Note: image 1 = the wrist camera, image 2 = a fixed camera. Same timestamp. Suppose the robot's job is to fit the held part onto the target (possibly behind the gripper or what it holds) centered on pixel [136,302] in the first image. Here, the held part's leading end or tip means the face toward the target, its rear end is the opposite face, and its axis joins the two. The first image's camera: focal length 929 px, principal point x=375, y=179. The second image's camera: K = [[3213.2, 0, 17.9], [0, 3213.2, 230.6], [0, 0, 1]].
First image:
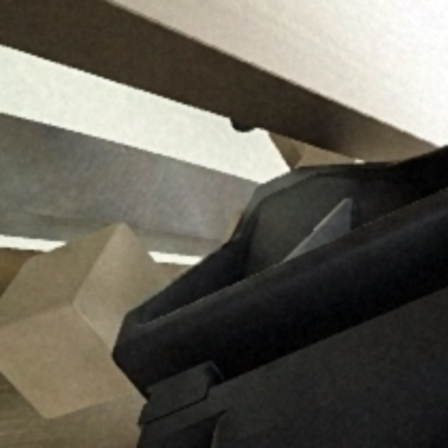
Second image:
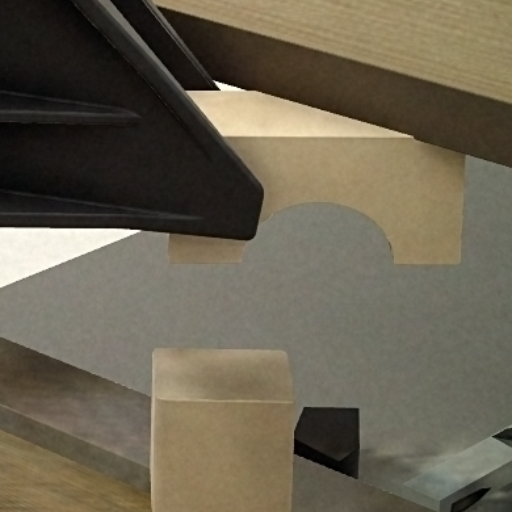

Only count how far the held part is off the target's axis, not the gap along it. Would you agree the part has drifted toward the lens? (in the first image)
No

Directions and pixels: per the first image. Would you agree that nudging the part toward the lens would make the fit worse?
No

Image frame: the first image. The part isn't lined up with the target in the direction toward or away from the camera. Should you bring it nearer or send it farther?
Nearer

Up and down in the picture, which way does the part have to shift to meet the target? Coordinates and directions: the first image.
Down

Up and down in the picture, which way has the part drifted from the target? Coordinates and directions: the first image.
Up
